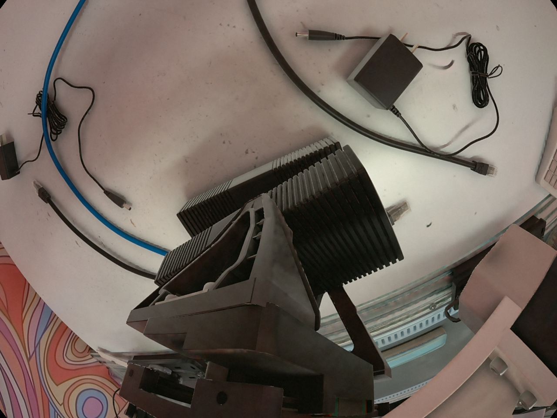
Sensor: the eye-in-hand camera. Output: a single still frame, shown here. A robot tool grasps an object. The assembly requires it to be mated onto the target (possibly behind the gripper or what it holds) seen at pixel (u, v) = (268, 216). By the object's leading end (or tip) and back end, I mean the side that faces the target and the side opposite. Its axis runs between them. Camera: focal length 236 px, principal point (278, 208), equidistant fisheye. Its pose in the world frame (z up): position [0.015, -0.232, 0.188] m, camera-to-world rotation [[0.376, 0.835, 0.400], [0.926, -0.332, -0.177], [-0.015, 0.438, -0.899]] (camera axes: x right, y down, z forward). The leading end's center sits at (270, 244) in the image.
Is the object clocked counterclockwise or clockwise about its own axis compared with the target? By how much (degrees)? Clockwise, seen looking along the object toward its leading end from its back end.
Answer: counterclockwise, 10°
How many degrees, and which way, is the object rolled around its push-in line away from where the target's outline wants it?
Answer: 10° counterclockwise.
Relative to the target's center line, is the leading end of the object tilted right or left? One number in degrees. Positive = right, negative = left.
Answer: -1
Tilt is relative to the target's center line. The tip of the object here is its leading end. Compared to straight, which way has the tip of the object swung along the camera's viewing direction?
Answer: Toward the camera
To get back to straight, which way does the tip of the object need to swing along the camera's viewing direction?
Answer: Away from the camera
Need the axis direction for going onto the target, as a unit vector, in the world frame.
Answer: [0.00, 0.00, -1.00]
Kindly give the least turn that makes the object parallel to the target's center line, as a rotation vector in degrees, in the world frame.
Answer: [-3, -9, 0]
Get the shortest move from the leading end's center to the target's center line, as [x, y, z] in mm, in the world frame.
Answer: [-0.8, -3.1, 0.0]
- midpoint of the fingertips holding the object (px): (294, 241)
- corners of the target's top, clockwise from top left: (175, 214), (339, 140), (365, 218), (216, 273)
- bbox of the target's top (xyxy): [175, 140, 365, 273]
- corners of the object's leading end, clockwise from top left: (165, 253), (348, 142), (390, 228), (227, 299)
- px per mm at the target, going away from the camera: 1.1
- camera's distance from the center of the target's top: 18.3 cm
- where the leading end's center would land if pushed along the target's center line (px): (272, 216)
